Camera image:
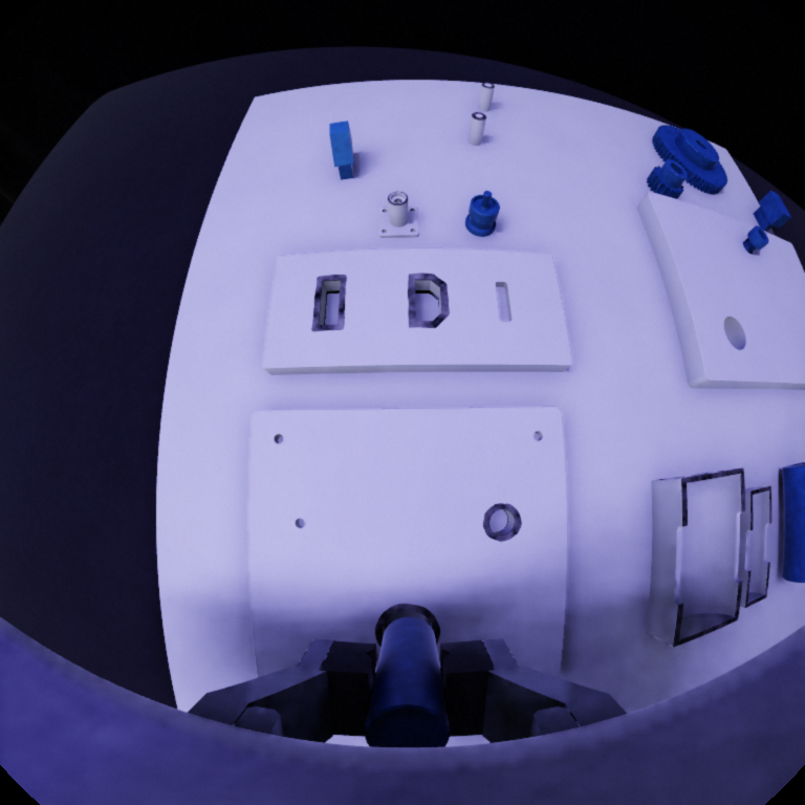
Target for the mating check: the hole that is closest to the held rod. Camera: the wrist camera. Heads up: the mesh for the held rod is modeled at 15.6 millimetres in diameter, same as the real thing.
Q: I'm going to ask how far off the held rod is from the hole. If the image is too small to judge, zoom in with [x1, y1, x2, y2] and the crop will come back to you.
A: [310, 530, 520, 740]
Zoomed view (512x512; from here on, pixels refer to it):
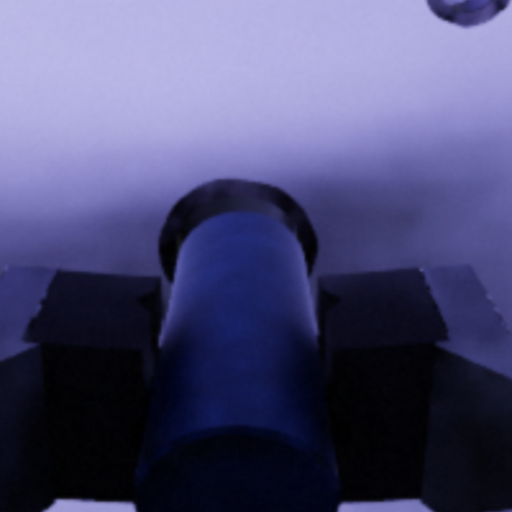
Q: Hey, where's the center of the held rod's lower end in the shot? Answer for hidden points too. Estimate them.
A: (241, 265)
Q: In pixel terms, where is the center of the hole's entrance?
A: (238, 250)
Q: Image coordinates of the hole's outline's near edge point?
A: (238, 195)
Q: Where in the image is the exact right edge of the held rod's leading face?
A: (304, 264)
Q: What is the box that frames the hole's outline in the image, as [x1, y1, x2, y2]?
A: [176, 195, 300, 303]
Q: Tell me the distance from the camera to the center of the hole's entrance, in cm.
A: 13.3 cm
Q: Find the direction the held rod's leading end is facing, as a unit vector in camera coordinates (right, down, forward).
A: [0.02, 0.21, 0.98]
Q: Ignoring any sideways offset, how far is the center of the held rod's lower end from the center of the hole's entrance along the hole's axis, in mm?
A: 13.4 mm
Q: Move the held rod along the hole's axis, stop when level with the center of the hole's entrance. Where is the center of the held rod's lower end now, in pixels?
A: (241, 228)
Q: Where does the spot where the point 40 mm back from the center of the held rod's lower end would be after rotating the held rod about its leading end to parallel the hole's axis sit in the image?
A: (240, 438)
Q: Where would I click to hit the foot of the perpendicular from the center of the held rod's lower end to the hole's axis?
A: (238, 289)
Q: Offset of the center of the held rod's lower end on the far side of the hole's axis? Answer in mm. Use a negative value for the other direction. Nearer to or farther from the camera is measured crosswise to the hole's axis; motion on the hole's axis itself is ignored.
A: -3.4
